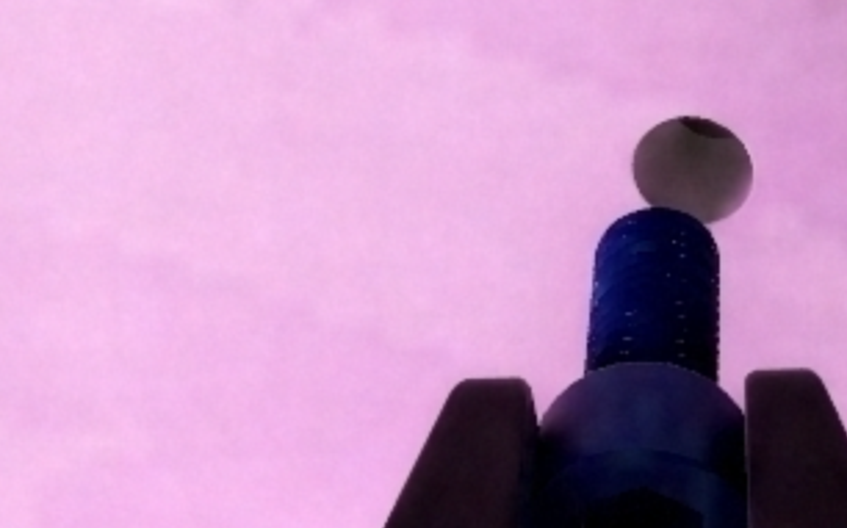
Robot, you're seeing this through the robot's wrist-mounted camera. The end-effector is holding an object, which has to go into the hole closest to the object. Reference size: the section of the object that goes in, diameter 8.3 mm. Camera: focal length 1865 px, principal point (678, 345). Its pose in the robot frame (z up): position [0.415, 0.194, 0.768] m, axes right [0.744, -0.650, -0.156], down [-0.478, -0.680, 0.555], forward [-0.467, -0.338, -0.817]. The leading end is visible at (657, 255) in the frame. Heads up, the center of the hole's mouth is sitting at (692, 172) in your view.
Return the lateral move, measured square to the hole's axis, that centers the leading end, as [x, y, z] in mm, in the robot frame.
[-2.0, -2.1, 0.0]
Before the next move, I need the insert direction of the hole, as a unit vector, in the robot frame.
[0.00, 0.00, -1.00]
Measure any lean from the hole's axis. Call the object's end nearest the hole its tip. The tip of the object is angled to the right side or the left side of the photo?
It is angled to the left side.
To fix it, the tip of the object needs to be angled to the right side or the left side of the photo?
It needs to be angled to the right side.
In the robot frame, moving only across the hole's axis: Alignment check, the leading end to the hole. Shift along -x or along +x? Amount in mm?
2 mm -x
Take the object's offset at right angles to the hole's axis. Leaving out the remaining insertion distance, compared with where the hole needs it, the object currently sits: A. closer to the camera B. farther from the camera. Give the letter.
A
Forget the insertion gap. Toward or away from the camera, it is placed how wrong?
Too much toward the camera
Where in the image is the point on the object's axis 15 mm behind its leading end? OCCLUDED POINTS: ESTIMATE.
(647, 390)
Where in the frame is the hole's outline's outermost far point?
(677, 221)
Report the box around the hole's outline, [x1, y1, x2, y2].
[633, 118, 752, 223]
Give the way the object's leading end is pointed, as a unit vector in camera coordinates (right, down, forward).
[0.03, -0.58, 0.81]
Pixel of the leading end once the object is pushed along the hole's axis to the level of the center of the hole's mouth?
(694, 138)
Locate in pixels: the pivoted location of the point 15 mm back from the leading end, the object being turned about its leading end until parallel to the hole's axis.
(616, 383)
